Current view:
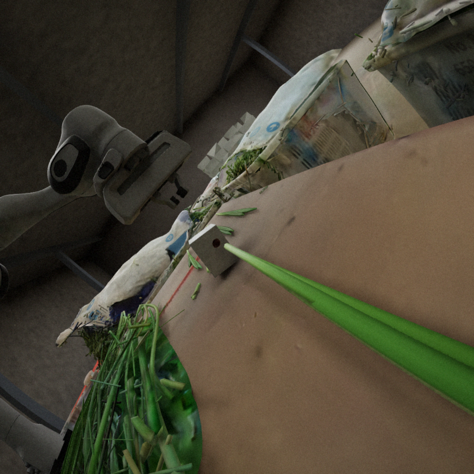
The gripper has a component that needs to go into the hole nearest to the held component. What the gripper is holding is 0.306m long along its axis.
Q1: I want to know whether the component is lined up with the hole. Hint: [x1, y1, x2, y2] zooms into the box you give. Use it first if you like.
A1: [170, 200, 270, 300]
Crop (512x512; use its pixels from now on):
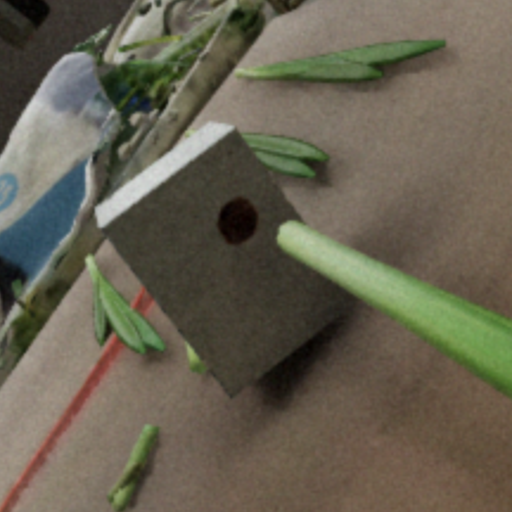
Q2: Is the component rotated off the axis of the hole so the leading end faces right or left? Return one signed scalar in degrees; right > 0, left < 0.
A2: -1.1
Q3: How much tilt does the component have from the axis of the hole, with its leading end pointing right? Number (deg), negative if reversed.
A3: -1.1
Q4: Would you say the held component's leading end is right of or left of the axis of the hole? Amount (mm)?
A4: 5.6 mm right
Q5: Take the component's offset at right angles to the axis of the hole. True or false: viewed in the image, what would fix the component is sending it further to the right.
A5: False
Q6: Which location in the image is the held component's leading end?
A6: (289, 235)
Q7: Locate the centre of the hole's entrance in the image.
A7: (237, 221)
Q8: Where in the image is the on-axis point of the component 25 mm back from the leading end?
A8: (329, 258)
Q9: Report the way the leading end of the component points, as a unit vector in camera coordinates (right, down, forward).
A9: [-0.24, -0.08, 0.97]
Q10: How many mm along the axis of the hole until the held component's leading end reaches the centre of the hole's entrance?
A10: Unclear from nearly end-on: roughly 0 to 17 mm. A side view would settle it.
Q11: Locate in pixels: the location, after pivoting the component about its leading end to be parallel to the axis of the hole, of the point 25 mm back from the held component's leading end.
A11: (326, 258)
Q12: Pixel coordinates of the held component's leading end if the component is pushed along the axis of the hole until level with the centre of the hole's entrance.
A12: (273, 225)
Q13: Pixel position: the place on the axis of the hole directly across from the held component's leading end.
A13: (250, 230)
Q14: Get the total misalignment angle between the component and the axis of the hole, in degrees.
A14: 1.1
